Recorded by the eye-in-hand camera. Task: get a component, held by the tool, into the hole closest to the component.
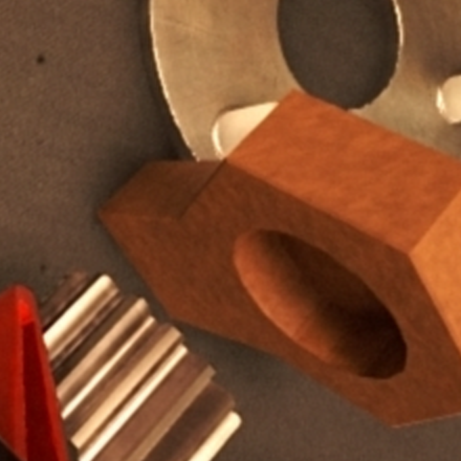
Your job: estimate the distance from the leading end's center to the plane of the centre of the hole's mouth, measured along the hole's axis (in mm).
34.5

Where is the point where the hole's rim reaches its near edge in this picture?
(352, 271)

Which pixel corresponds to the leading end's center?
(150, 350)

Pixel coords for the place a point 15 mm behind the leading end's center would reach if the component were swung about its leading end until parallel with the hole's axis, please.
(96, 410)

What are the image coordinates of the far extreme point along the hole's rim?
(285, 333)

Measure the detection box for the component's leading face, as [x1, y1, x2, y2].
[67, 267, 240, 429]

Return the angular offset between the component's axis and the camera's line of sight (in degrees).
73.9

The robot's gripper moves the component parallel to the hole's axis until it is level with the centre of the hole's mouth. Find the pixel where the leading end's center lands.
(262, 227)

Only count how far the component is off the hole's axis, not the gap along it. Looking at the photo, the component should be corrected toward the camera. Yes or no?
No

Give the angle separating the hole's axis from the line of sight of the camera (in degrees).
64.4

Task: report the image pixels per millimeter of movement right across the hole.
4.9

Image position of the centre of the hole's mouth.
(315, 306)

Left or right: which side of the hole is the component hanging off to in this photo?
left

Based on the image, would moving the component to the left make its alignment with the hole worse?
Yes
